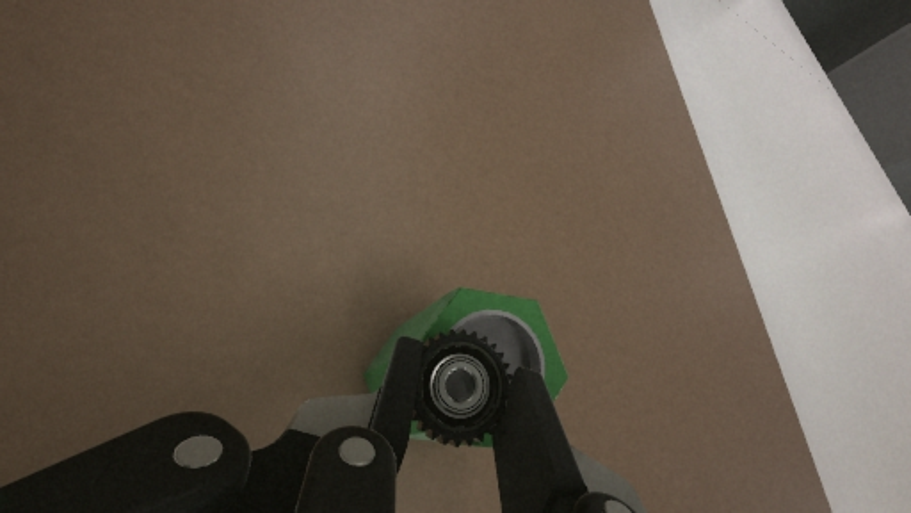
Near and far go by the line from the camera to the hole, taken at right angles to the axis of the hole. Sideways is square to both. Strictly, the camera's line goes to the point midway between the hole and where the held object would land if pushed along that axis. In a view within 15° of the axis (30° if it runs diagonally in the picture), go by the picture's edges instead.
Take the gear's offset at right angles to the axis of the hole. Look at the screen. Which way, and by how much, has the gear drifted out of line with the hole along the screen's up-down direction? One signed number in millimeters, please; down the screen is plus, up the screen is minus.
+9.1 mm
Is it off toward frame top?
No
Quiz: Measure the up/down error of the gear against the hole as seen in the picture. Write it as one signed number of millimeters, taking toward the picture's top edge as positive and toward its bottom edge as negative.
-9.1 mm
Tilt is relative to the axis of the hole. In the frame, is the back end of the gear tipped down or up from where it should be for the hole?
up
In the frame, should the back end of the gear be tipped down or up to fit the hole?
down
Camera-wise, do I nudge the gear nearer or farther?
farther
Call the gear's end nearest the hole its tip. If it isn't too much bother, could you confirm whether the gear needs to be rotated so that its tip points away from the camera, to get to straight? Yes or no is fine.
No
